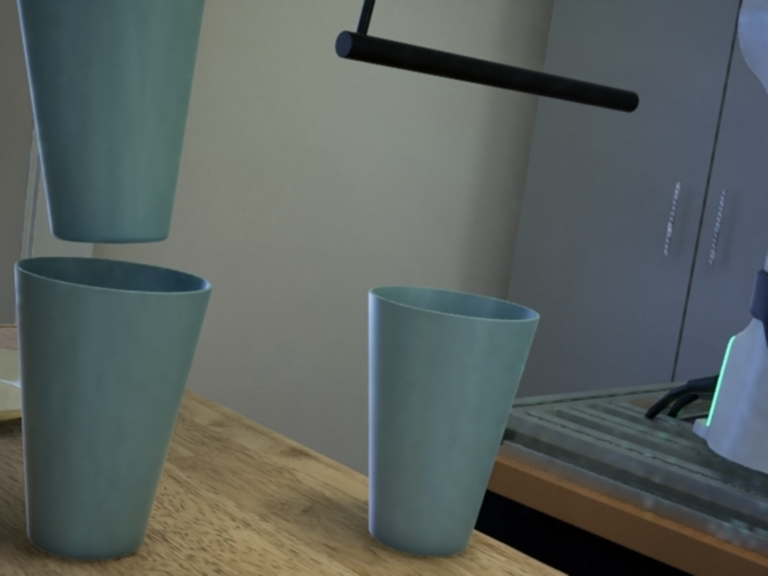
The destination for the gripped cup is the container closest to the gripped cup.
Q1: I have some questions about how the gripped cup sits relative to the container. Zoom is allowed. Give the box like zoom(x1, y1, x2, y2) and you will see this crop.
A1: zoom(0, 0, 470, 470)
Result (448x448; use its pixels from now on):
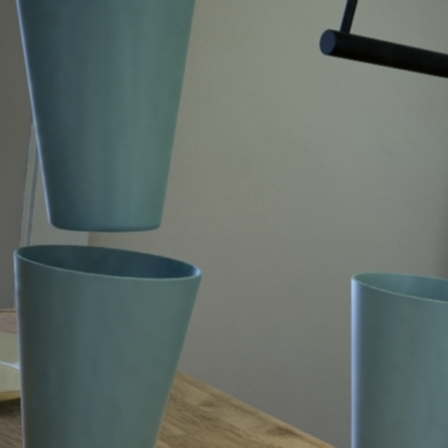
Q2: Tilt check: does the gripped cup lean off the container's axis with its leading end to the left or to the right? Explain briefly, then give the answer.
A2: Leading end at (105, 228)
50 mm back along its center line: (106, 124)
If it were straight, that would be at (116, 125)
The difference has a component of 10.9 px to the left
At about 2.14 px/mm, that's 10.9 / 2.14 = 5.1 mm
Its tail end leans asin(5.1 / 50) = 6° that way, so its leading end points to the right
Answer: right
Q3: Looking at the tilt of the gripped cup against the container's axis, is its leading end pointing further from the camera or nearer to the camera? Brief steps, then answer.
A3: If it were straight, the gripped cup would be seen about 83° from end-on
It's seen about 85° from end-on
Its tail end leans 85 - 83 = 2° further from the camera, so its leading end points nearer to the camera
Answer: nearer
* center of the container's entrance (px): (110, 261)
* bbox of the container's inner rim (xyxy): [17, 245, 199, 278]
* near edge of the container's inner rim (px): (109, 275)
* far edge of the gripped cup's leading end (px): (106, 223)
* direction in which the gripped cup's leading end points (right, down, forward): [-0.03, 0.99, 0.12]
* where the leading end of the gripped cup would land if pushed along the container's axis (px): (102, 255)
